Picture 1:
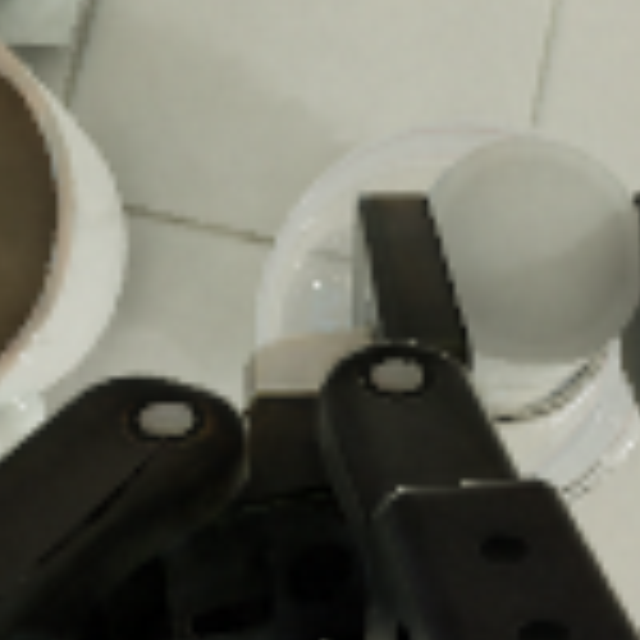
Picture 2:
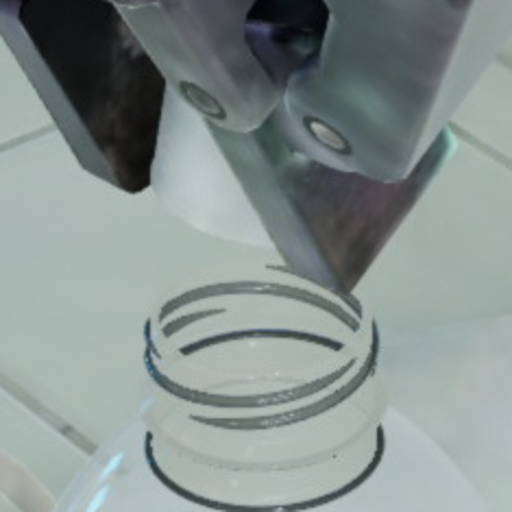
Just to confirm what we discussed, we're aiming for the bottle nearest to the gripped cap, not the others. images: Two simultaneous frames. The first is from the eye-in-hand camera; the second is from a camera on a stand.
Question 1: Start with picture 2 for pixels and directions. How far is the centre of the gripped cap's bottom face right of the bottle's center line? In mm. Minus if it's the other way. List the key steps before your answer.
Leading end at (269, 192), bottle at (260, 313)
Gap along the axis ≈ 12.7 mm
Pushed straight on, it lands at (272, 291)
Its miss has a component of 12.5 px right
Scale that way ≈ 9.23 px/mm
Offset = 12.5 / 9.23 = 1.4 mm
=> 1.4
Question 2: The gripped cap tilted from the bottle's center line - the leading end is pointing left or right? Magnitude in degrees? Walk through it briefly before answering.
Leading end at (269, 192)
10 mm back along its center line: (281, 110)
If it were straight, that would be at (266, 113)
The difference has a component of 14.7 px right
At about 9.4 px/mm, that's 14.7 / 9.4 = 1.6 mm
Its rear end leans asin(1.6 / 10) = 9° that way, so its leading end points left
=> Left, 9 degrees
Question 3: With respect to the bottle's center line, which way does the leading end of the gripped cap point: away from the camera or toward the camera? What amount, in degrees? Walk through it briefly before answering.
Leading end at (269, 192)
10 mm back along its center line: (281, 110)
If it were straight, that would be at (266, 113)
The difference has a component of 4.0 px away from the camera
At about 4.88 px/mm, that's 4.0 / 4.88 = 0.8 mm
Its rear end leans asin(0.8 / 10) = 5° that way, so its leading end points toward the camera
=> Toward, 5 degrees
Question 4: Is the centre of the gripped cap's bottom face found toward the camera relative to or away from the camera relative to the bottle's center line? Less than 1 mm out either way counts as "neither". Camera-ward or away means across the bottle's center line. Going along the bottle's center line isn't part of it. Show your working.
Leading end at (269, 192), bottle at (260, 313)
Gap along the axis ≈ 12.7 mm
Pushed straight on, it lands at (272, 291)
Its miss has a component of 21.8 px away from the camera
Scale that way ≈ 5.07 px/mm
Offset = 21.8 / 5.07 = 4.3 mm
=> Away
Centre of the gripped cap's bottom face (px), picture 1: (510, 275)
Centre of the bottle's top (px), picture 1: (512, 315)
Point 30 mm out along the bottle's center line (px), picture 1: (552, 307)
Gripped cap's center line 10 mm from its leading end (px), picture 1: (529, 255)
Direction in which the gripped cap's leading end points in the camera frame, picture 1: [-0.08, 0.41, 0.91]
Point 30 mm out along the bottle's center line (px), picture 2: (252, 75)
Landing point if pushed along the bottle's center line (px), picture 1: (496, 280)
